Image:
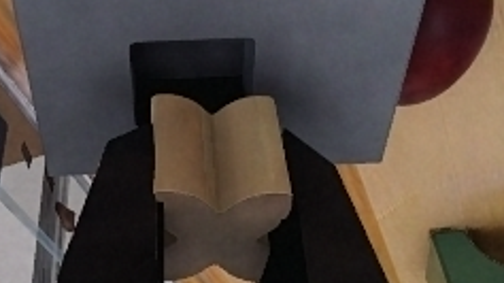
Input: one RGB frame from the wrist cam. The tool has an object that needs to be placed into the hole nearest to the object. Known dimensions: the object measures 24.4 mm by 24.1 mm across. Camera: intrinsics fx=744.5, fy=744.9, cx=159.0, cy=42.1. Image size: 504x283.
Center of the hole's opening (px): (192, 85)
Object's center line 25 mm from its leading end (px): (217, 238)
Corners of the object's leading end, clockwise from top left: (151, 92), (275, 95), (262, 182), (149, 180)
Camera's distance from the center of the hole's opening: 16.1 cm
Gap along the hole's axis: 13.6 mm
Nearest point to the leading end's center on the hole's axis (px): (196, 133)
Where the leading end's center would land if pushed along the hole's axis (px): (204, 91)
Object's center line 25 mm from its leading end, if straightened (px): (220, 247)
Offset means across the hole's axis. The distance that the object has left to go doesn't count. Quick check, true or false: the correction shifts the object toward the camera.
True
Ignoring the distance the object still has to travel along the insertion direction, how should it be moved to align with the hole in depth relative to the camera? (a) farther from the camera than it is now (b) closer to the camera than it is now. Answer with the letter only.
b
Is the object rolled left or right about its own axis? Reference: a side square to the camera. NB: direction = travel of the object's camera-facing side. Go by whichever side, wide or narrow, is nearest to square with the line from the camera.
Right
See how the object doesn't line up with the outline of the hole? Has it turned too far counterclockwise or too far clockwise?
clockwise
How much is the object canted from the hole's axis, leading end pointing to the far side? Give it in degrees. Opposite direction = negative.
6
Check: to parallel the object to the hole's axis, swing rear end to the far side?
Yes
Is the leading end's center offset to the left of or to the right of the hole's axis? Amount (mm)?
Right, 2.5 mm
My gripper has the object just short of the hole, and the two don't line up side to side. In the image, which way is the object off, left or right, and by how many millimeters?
Right, 2.5 mm
